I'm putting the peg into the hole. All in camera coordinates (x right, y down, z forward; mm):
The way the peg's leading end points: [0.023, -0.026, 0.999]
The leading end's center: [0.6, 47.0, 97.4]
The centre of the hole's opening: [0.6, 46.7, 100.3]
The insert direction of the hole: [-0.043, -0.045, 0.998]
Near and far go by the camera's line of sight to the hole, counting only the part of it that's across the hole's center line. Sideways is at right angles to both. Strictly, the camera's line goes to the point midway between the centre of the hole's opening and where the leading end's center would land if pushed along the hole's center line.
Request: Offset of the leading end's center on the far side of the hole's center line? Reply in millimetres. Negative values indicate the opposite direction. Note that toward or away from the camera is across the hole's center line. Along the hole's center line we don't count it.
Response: +0.1

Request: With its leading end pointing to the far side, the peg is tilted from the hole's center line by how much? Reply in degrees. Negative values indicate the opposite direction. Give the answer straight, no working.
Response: +1

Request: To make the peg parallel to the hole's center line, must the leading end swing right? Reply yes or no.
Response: no
